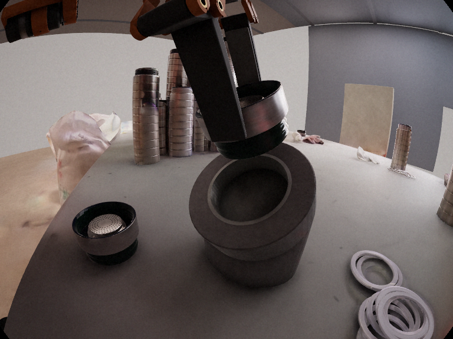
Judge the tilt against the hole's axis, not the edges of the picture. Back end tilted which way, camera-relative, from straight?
Away from the camera.

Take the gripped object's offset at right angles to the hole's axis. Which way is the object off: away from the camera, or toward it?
away

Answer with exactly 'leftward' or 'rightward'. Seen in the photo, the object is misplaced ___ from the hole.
rightward
